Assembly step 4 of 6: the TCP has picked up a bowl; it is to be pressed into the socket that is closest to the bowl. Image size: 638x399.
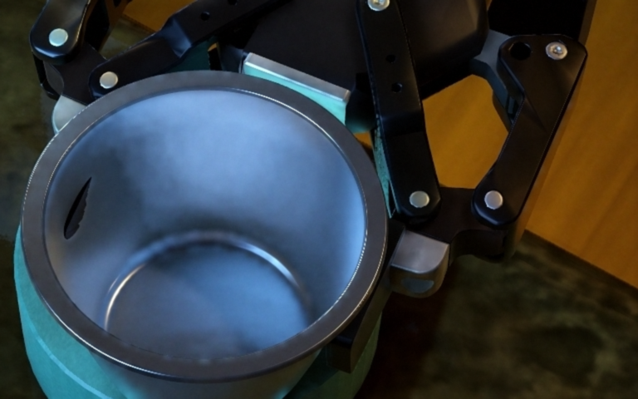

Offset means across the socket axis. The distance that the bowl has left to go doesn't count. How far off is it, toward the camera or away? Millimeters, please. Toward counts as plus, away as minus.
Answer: +25.0 mm
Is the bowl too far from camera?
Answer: No
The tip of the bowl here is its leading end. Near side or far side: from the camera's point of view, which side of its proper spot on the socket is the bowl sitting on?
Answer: Near side
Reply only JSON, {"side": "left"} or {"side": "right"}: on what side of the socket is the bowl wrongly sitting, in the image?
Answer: {"side": "right"}
